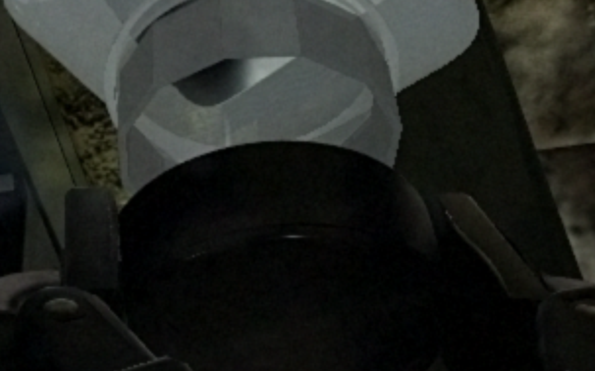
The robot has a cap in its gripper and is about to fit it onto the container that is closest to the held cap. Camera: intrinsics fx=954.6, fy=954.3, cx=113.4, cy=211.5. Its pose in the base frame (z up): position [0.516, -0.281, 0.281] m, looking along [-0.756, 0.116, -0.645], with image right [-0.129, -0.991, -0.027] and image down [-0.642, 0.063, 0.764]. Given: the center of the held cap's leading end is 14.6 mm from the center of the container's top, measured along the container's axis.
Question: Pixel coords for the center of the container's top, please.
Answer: (256, 157)
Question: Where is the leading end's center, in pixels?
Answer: (266, 250)
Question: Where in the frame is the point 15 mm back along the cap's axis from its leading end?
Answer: (276, 324)
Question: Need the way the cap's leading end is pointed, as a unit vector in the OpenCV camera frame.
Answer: [0.00, -0.77, 0.64]
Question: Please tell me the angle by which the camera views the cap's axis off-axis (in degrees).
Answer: 53 degrees
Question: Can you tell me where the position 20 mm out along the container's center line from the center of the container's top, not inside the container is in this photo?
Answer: (265, 247)
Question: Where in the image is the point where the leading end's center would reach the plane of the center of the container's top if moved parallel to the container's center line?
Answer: (260, 187)
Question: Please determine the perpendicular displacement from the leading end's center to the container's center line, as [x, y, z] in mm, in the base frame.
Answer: [7.9, 0.5, 0.0]
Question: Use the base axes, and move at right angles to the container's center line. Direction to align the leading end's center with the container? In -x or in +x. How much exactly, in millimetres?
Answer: +x, 7.9 mm
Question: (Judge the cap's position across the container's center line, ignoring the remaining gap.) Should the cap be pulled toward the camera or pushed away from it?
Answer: pulled
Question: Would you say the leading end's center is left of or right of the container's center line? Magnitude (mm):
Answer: right, 0.2 mm
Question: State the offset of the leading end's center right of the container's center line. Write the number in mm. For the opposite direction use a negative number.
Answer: +0.2
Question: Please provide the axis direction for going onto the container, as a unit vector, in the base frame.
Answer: [0.00, 0.00, -1.00]
